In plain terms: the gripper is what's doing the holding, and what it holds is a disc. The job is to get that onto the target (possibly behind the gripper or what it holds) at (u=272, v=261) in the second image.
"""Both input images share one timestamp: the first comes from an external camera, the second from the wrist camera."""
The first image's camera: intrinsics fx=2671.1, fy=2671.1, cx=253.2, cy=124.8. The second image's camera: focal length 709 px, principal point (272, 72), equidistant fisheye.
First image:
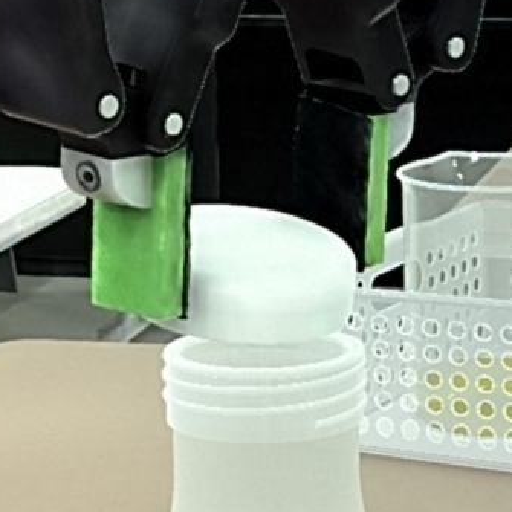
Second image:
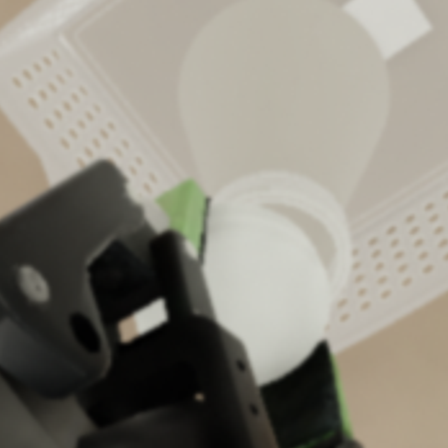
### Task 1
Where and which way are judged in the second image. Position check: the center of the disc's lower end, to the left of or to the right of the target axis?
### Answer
left
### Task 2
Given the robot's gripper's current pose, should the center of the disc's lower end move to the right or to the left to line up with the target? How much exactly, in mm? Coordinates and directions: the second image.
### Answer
11.1 mm right
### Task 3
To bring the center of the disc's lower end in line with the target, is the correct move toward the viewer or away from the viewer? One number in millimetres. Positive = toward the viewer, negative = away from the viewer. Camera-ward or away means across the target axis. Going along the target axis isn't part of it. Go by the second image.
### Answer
5.6
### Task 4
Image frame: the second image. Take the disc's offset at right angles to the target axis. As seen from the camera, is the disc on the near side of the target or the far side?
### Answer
far
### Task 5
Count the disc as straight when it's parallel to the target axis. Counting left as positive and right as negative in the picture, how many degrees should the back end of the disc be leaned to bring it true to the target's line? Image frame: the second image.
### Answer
9.3°
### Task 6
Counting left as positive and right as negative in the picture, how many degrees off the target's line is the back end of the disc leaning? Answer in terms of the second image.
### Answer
-9.3°
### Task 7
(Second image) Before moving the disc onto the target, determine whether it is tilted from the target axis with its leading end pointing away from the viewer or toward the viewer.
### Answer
away
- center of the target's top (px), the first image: (264, 347)
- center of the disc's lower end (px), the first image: (235, 301)
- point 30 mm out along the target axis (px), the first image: (261, 214)
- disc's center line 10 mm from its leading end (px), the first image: (239, 260)
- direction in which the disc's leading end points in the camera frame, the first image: [-0.11, 0.95, 0.30]
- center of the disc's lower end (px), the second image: (229, 288)
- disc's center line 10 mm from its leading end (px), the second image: (232, 305)
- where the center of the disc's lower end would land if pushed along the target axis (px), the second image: (232, 273)
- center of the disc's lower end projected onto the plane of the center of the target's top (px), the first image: (235, 336)
